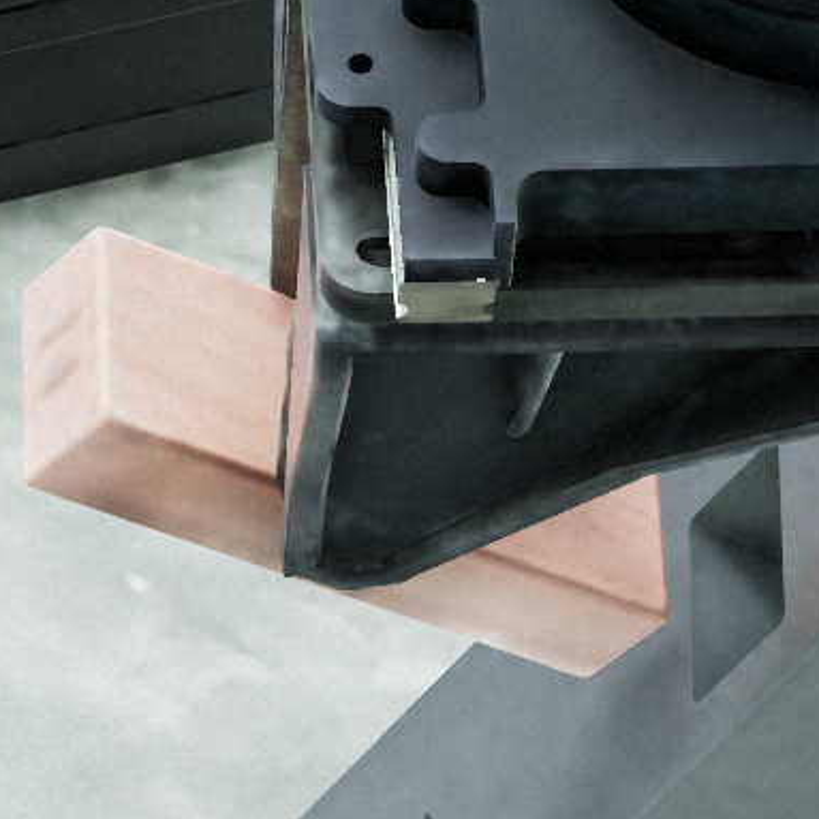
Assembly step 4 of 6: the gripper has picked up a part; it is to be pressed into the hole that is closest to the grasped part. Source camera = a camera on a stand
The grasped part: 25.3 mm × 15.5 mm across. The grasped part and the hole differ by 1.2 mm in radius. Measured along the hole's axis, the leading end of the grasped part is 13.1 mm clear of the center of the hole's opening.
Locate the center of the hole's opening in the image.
[735, 569]

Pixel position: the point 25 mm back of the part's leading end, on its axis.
[442, 491]

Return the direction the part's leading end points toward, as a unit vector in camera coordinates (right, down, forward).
[0.81, 0.31, 0.50]

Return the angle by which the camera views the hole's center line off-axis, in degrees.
64.0

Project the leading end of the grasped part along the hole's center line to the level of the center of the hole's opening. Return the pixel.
[719, 597]

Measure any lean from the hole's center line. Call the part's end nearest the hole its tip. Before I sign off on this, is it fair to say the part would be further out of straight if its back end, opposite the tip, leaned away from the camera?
No

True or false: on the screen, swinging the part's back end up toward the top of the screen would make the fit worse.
False

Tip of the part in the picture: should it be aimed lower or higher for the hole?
lower

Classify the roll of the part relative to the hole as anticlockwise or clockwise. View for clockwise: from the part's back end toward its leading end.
clockwise

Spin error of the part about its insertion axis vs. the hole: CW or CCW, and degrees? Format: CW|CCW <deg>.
CW 6.0

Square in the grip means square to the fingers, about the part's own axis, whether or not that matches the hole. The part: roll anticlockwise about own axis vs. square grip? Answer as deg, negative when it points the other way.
-1.6
